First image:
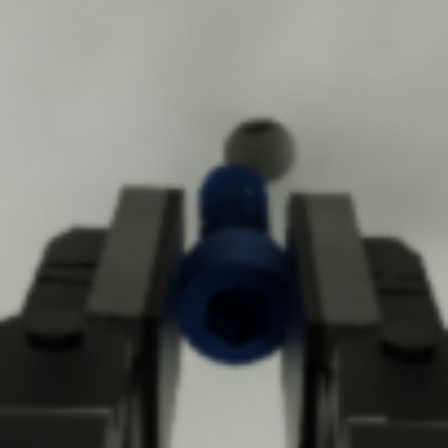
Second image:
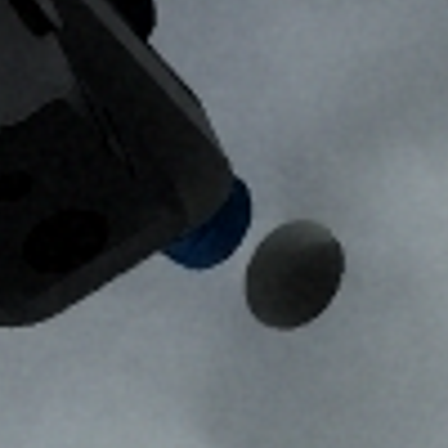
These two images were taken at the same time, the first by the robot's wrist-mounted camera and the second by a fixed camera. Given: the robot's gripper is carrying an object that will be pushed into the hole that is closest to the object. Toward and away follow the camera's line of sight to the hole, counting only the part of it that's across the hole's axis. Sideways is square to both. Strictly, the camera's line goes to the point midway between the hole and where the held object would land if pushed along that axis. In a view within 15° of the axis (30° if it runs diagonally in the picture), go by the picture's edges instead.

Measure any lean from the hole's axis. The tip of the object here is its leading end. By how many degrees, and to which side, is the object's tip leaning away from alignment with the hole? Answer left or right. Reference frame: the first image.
3 degrees, right
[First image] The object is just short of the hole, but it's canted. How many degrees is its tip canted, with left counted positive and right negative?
-3°
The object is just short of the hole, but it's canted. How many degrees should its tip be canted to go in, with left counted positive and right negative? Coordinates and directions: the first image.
+3°
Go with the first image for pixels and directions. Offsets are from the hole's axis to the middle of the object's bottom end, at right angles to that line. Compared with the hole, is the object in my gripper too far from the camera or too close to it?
It's too far from the camera.
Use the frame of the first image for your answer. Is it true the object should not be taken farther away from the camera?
Yes
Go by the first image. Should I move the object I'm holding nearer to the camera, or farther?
I should move it nearer.
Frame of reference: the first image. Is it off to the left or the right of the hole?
left
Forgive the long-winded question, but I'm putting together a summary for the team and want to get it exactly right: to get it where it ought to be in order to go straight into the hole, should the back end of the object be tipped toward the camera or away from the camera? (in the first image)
Away
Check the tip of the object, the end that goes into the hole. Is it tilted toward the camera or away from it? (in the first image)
Away from it
